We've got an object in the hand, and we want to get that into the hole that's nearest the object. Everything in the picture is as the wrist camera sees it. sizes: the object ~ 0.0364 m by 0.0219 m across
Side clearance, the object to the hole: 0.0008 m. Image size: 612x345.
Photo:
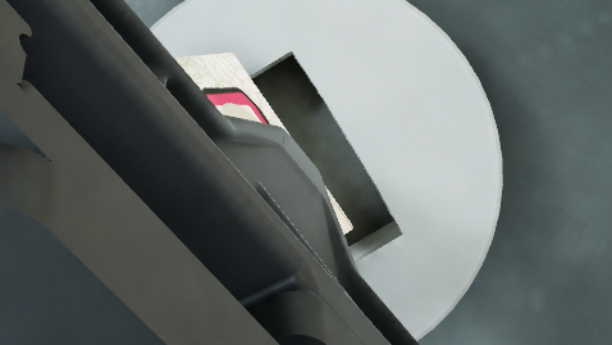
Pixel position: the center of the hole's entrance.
(292, 174)

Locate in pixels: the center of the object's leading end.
(245, 172)

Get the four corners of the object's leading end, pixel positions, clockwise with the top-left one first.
(143, 121), (232, 52), (354, 227), (258, 293)

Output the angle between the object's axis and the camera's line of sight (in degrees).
20°

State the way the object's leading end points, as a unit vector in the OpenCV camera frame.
[0.38, -0.07, 0.92]

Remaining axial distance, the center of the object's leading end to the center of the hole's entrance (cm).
Can't tell exactly from nearly end-on: about 0.40 to 2.60 cm. A side view would help.

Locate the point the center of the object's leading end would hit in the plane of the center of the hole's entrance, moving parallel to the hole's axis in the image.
(247, 170)

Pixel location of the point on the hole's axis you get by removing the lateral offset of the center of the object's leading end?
(292, 177)

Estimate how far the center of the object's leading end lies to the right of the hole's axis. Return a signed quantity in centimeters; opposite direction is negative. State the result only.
-0.81

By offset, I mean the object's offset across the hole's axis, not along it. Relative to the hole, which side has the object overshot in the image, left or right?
Left

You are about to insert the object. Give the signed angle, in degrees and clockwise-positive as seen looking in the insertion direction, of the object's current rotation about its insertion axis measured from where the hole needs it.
-5°

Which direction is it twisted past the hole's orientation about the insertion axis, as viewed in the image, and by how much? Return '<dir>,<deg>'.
counterclockwise,5

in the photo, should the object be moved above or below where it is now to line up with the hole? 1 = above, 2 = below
2

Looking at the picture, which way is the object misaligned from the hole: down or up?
Up
